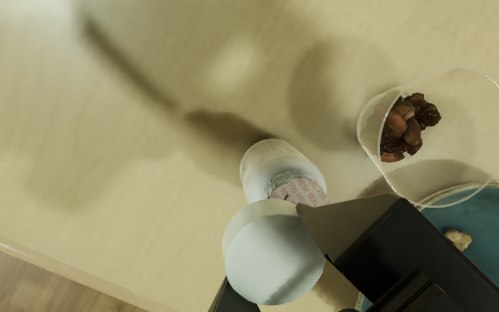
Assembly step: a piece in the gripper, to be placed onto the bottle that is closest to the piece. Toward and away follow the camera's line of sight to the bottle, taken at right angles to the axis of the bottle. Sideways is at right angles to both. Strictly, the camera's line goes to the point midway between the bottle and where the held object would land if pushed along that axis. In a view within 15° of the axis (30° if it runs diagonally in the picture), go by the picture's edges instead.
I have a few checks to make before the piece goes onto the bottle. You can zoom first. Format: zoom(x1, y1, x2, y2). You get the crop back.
zoom(130, 102, 340, 312)
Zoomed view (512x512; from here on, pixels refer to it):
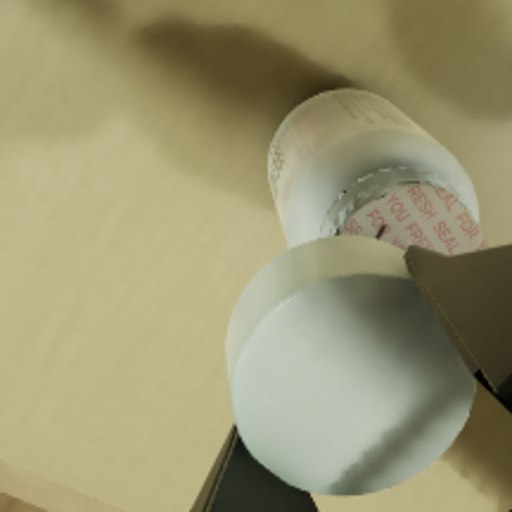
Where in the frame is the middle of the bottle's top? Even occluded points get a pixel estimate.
(412, 266)
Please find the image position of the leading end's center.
(339, 341)
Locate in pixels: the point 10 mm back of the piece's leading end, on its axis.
(349, 368)
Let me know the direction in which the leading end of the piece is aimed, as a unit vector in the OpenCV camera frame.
[-0.12, -0.24, 0.96]
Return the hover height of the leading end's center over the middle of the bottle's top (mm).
22.7
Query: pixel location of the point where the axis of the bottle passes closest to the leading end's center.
(443, 312)
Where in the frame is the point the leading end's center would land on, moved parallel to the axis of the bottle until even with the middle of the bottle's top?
(321, 291)
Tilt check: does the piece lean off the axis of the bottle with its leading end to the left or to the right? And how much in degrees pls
0°
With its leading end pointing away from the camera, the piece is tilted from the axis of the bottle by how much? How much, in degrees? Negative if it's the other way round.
-1
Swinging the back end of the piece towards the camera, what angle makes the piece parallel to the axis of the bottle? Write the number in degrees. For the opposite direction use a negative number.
1
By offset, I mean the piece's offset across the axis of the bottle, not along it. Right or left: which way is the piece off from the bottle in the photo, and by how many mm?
Left, 20.8 mm
